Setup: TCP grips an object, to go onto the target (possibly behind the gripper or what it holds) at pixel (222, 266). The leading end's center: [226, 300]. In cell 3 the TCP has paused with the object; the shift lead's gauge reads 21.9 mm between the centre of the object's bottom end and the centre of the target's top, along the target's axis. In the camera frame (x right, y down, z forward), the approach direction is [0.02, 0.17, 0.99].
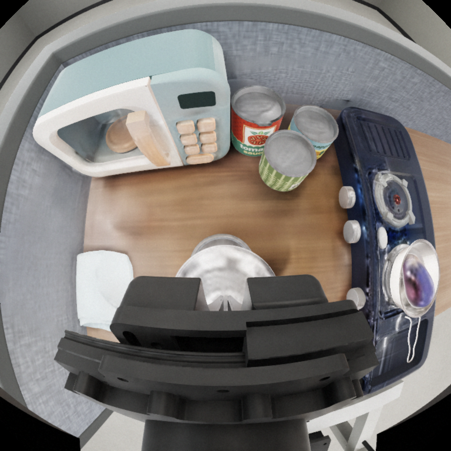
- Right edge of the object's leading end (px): [280, 298]
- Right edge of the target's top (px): [256, 266]
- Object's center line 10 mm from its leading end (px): [226, 303]
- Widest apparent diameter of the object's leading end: 108 px
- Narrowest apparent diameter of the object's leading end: 102 px
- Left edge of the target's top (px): [188, 266]
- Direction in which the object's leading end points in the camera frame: [-0.01, 0.07, 1.00]
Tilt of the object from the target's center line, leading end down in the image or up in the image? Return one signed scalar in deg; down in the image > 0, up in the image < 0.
-6
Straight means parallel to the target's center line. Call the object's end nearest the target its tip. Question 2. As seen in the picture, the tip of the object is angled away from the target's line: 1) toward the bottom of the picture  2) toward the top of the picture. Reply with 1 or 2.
2
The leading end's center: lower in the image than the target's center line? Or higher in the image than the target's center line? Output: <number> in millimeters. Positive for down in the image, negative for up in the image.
+28.3
